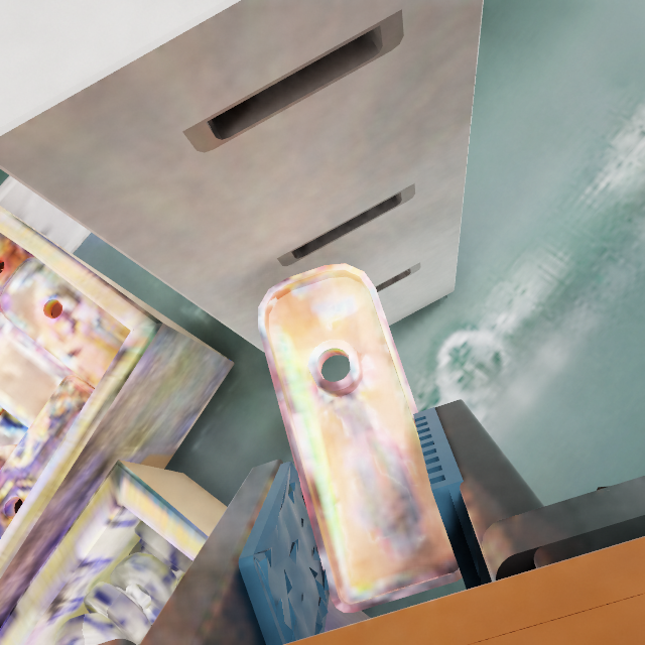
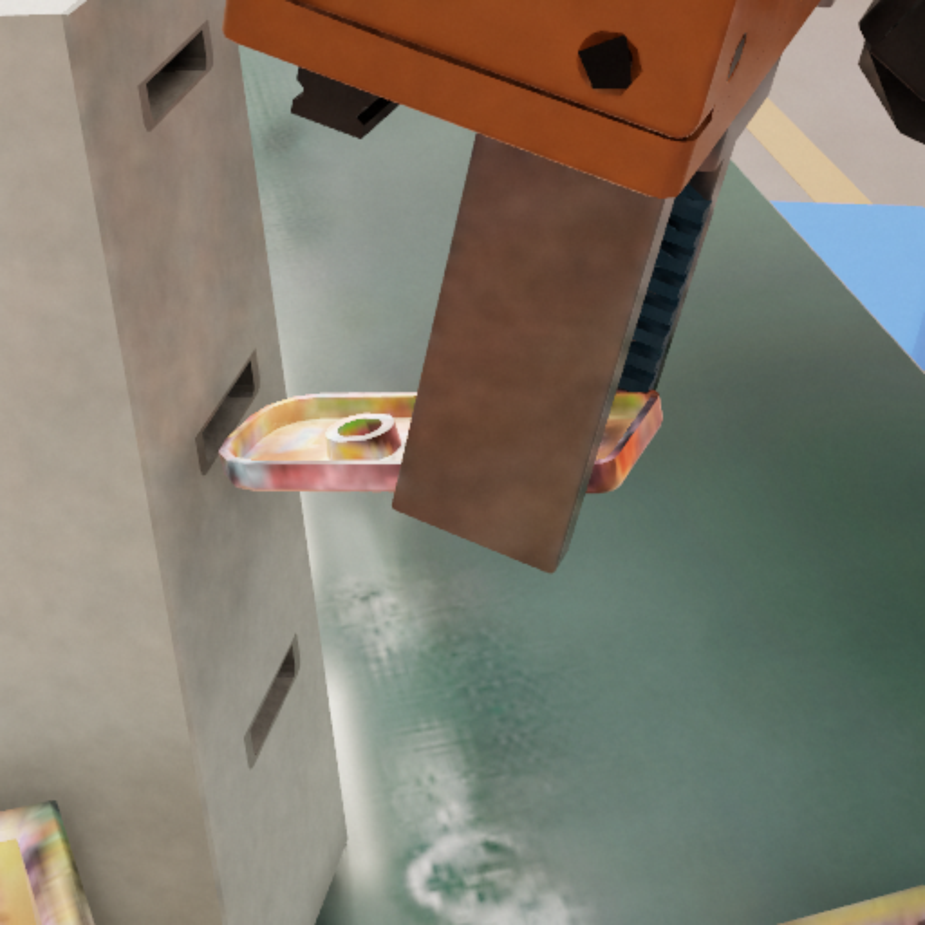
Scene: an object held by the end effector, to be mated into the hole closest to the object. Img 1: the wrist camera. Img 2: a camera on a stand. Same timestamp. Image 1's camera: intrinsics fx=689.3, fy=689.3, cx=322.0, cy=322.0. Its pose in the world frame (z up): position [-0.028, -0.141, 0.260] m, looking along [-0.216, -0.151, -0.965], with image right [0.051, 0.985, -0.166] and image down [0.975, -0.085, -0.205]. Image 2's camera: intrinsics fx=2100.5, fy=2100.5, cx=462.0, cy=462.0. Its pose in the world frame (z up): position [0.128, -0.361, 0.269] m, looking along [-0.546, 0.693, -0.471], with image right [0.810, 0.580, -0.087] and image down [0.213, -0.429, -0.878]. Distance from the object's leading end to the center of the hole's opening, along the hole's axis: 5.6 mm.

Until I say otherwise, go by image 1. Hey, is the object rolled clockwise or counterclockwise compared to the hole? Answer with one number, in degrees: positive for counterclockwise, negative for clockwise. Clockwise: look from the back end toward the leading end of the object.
-2
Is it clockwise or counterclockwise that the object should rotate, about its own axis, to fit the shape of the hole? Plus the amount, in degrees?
Counterclockwise, 2 deg
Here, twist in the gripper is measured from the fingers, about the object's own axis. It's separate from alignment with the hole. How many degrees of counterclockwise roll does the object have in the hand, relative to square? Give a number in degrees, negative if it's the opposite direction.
-3
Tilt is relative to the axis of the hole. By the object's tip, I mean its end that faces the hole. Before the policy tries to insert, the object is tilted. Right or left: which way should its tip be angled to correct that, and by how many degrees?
Left, 10 degrees
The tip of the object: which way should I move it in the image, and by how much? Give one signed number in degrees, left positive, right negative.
10°
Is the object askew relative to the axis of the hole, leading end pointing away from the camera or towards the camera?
Away
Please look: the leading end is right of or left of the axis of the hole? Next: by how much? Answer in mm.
Left, 12 mm
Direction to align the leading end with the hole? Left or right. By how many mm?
Right, 12 mm
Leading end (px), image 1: [307, 276]
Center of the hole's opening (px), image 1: [347, 227]
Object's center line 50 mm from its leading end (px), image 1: [383, 525]
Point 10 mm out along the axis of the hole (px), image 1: [370, 268]
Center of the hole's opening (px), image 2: [229, 411]
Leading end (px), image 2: [241, 442]
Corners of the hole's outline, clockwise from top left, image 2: [250, 360], [255, 392], [207, 466], [202, 432]
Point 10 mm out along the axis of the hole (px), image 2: [292, 412]
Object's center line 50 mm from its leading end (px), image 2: [558, 441]
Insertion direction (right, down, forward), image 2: [-0.98, -0.02, 0.22]
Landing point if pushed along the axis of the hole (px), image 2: [205, 442]
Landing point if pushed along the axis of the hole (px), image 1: [295, 253]
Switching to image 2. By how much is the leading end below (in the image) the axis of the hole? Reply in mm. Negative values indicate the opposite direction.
5
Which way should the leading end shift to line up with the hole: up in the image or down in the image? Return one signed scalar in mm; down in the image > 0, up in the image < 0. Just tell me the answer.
-5
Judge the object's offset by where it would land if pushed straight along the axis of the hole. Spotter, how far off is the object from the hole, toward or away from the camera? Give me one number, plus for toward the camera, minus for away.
+11 mm
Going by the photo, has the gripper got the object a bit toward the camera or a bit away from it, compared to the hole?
A bit toward the camera, 11 mm.
